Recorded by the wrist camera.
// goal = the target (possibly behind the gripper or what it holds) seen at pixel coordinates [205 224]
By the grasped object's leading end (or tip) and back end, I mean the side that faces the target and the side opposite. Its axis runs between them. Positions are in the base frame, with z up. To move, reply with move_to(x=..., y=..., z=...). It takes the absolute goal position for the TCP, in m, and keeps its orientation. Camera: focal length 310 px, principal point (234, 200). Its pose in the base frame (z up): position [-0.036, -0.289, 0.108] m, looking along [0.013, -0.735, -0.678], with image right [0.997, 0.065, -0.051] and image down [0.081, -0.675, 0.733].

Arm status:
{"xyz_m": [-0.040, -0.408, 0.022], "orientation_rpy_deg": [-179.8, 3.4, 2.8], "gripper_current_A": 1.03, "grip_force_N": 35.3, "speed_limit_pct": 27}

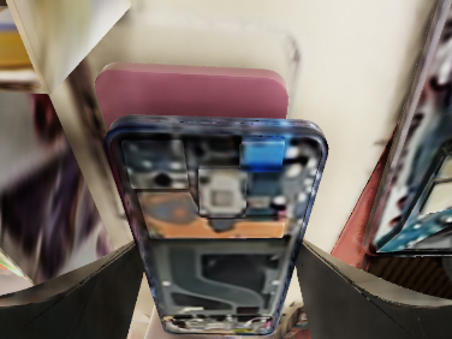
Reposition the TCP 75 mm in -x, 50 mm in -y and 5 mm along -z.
move_to(x=-0.115, y=-0.458, z=0.017)

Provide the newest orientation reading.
[-179.8, 3.4, 2.8]

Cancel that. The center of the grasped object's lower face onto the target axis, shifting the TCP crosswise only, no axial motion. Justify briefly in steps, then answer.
Now at [-0.040, -0.408, 0.022]
Move by [-0.009, 0.007, 0.000]
x: -0.040 - 0.009 = -0.049
y: -0.408 + 0.007 = -0.401
z: 0.022 + 0.000 = 0.022
Answer: move_to(x=-0.049, y=-0.401, z=0.022)
